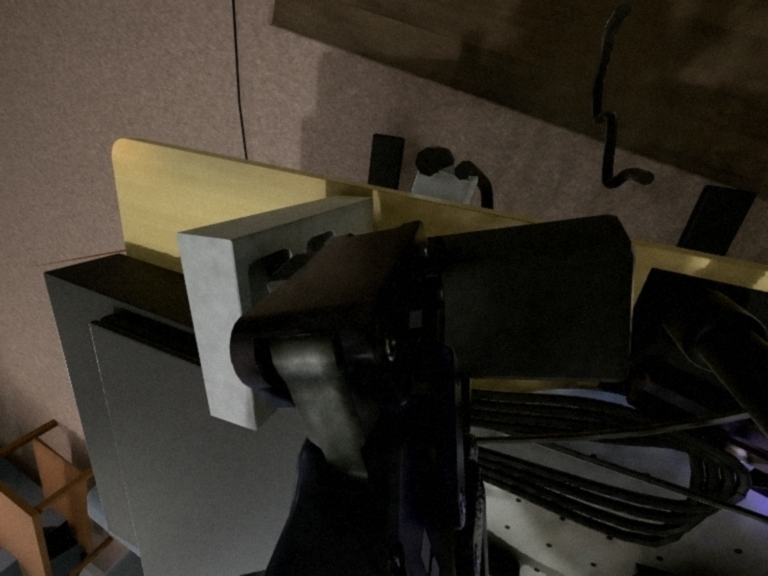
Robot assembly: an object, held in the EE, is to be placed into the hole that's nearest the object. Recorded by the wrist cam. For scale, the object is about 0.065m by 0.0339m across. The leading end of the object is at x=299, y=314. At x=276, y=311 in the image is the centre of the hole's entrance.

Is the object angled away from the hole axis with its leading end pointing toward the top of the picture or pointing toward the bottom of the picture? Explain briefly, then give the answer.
Leading end at x=299, y=314
50 mm back along its center line: x=378, y=310
If it were straight, that would be at x=379, y=331
The difference has a component of 19.3 px toward the top of the picture
At about 1.91 px/mm, that's 19.3 / 1.91 = 10.1 mm
Its tail end leans asin(10.1 / 50) = 12° that way, so its leading end points toward the bottom of the picture
Final answer: down
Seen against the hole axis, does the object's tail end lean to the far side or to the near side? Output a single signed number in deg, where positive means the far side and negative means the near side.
-5
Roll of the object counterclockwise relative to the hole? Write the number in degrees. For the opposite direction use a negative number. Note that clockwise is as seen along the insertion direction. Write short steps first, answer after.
Across its leading end, its midline runs from x=278, y=267 to x=317, y=356
Matched to the hole, that would run from x=285, y=263 to x=312, y=362
So it's rolled about 12° counterclockwise
Final answer: 12
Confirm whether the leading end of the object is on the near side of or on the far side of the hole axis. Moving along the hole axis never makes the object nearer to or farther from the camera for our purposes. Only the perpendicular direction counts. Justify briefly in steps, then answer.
Leading end at x=299, y=314, hole at x=276, y=311
Gap along the axis ≈ 12.3 mm
Pushed straight in, it lands at x=281, y=311
Its miss has a component of 4.8 px to the far side
Scale that way ≈ 1.02 px/mm
Offset = 4.8 / 1.02 = 4.7 mm
Final answer: far side
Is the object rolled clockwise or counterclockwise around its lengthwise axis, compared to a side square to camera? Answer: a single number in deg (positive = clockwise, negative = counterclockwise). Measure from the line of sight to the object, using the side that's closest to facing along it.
-33
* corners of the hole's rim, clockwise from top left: x=246, y=263, x=291, y=245, x=299, y=348, x=261, y=379
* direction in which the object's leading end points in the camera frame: [-0.92, 0.07, 0.40]
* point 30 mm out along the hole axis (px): x=321, y=320
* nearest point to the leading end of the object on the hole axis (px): x=294, y=315
